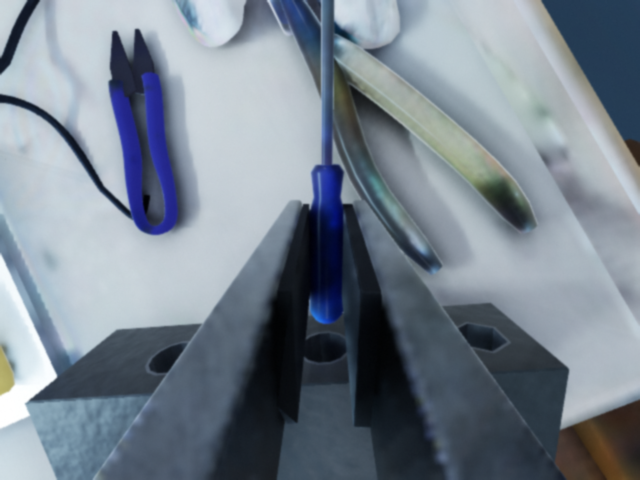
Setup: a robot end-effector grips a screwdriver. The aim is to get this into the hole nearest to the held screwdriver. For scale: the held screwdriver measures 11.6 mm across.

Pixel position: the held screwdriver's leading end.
(326, 316)

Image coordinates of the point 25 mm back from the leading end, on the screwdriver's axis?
(327, 247)

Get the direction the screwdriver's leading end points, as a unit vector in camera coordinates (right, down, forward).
[0.00, 0.94, 0.33]

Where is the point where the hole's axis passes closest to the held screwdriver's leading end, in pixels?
(321, 316)

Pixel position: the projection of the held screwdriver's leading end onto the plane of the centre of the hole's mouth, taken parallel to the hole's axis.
(329, 347)

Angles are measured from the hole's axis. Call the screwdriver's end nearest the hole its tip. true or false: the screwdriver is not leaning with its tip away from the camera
false

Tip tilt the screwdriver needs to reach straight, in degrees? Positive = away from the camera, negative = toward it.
-4.8°

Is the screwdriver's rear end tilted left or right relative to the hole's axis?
right

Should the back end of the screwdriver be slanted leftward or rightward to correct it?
It should be slanted leftward.
